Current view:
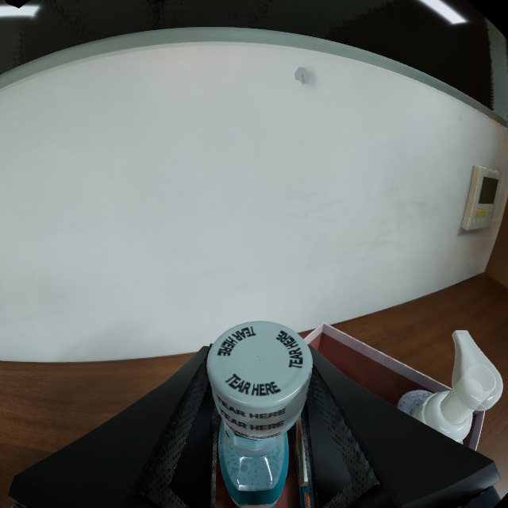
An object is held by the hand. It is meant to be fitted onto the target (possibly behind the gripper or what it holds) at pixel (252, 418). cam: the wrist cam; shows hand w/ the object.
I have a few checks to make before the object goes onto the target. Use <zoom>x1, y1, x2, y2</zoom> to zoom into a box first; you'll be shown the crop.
<zoom>150, 290, 340, 480</zoom>
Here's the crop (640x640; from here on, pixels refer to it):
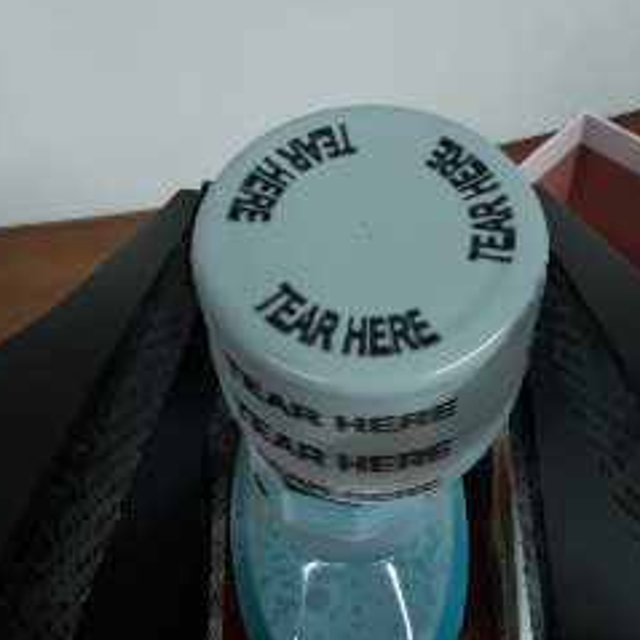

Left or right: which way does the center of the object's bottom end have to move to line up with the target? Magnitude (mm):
Left, 3.2 mm

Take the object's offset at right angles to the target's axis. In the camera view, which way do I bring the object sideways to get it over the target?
To the left

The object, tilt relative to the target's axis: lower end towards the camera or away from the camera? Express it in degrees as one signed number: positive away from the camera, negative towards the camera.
+6

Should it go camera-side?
No.

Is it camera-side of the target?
Yes.

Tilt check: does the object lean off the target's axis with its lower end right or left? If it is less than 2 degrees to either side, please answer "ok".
ok

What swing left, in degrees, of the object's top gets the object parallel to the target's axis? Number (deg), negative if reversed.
-1
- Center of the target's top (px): (346,431)
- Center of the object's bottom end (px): (371,379)
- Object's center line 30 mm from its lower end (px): (370,244)
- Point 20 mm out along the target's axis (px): (344,360)
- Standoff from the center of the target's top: 21.1 mm
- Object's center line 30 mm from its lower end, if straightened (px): (374,217)
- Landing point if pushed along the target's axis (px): (370,452)
